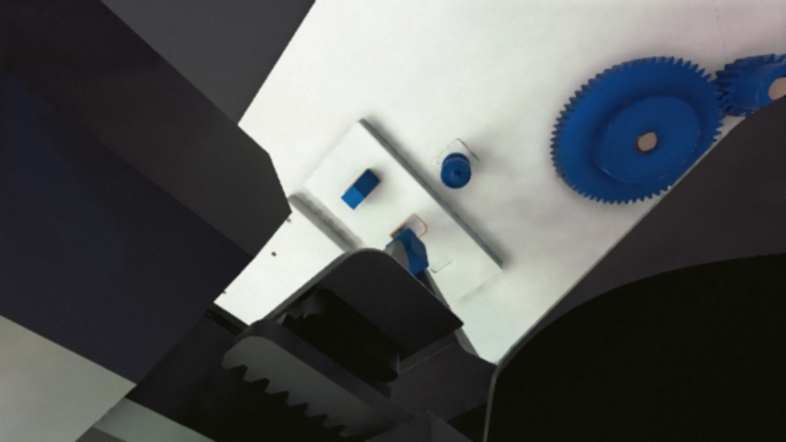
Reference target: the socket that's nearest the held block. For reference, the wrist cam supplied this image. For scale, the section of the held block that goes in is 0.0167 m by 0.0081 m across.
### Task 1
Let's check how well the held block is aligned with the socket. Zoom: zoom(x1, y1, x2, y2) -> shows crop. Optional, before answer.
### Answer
zoom(320, 140, 450, 270)
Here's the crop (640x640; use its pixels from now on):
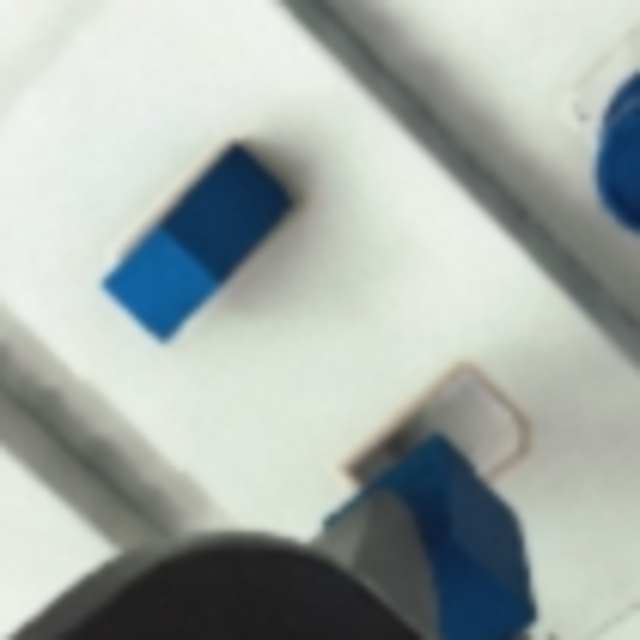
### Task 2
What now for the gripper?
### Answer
Swing the held block's rear end 9 degrees to the left, pivoting on its leading end. Twist it 3 degrees anticlockwise, as seen from its rear end. Move the held block 2.2 mm to the right and 1.2 mm away from the viewer. Then push it straight in.
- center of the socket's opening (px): (438, 455)
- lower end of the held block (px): (404, 499)
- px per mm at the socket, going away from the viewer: 7.5
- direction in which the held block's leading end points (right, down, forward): [0.02, -0.45, 0.89]
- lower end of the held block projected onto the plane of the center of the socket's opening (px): (422, 441)
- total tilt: 9 degrees
